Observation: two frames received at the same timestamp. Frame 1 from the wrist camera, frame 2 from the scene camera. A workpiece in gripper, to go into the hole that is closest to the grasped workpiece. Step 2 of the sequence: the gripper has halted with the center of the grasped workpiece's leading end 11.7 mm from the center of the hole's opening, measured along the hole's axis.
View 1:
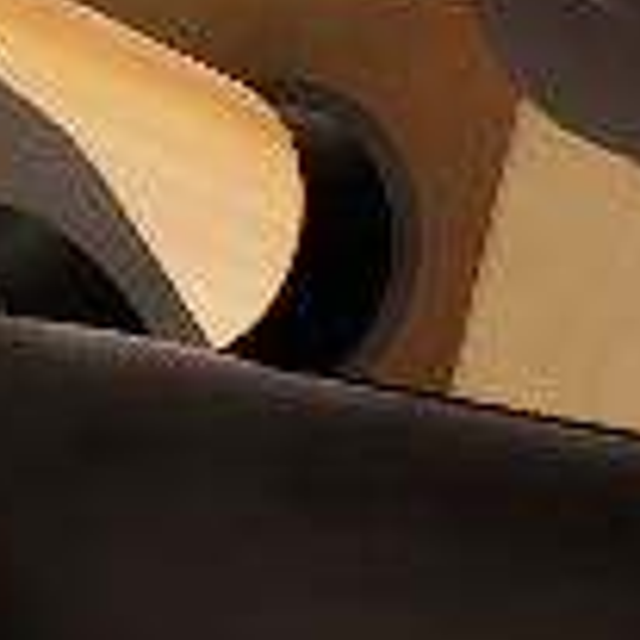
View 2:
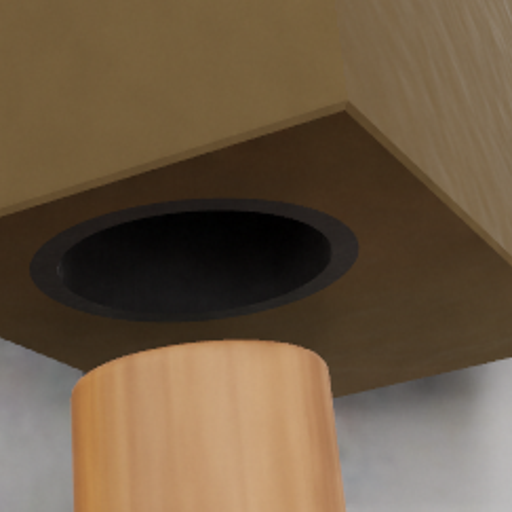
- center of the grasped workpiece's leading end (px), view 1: [187, 218]
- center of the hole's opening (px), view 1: [256, 250]
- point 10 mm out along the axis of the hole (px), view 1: [197, 226]
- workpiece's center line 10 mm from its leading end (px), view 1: [119, 190]
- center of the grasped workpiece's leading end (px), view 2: [200, 375]
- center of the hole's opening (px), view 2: [196, 266]
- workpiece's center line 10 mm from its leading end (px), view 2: [208, 475]
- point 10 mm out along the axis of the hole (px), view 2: [202, 358]
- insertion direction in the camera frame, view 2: [-0.09, -0.86, 0.50]
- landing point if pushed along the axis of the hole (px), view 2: [193, 267]
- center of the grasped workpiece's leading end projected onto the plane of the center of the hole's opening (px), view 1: [257, 246]

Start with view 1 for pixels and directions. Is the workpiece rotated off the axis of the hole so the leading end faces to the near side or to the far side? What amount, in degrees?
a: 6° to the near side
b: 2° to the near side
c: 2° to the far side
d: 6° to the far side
b

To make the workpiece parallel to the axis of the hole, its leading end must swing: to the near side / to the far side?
far side

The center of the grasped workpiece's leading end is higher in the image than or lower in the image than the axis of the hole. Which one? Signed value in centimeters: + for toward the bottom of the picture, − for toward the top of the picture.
-0.04
